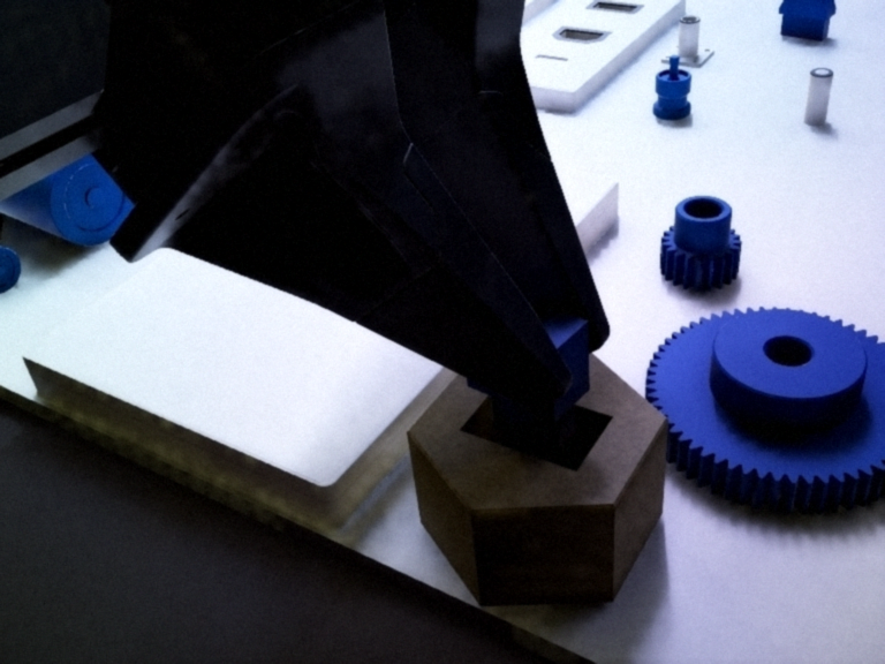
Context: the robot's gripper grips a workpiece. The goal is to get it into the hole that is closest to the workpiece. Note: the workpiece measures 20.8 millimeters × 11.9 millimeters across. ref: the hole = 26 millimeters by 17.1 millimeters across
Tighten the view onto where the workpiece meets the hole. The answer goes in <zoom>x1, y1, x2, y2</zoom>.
<zoom>420, 310, 680, 570</zoom>
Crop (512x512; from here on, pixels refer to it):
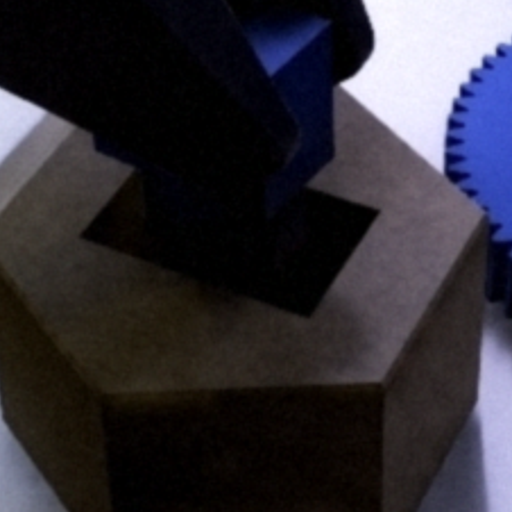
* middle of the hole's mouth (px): (229, 224)
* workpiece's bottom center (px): (218, 232)
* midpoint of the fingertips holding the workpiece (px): (300, 123)
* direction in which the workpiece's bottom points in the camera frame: [0.11, 0.82, 0.56]
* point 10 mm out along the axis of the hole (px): (226, 149)
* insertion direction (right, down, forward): [0.09, 0.80, 0.60]
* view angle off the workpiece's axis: 50 degrees
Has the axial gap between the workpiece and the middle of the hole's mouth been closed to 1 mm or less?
yes
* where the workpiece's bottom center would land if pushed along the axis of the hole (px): (219, 236)
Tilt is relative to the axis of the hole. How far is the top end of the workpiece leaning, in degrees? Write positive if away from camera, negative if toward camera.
+2°
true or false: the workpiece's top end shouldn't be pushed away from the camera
true
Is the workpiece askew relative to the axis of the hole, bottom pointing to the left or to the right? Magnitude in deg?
1 degree right
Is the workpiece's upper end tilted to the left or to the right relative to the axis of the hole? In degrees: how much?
1 degree left
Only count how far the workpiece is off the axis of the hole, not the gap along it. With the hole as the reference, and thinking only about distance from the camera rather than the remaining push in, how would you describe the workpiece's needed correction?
Further from the camera
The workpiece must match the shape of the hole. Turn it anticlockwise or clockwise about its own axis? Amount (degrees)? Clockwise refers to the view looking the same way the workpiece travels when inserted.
8 degrees anticlockwise
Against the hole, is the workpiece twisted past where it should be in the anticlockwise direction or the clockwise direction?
clockwise
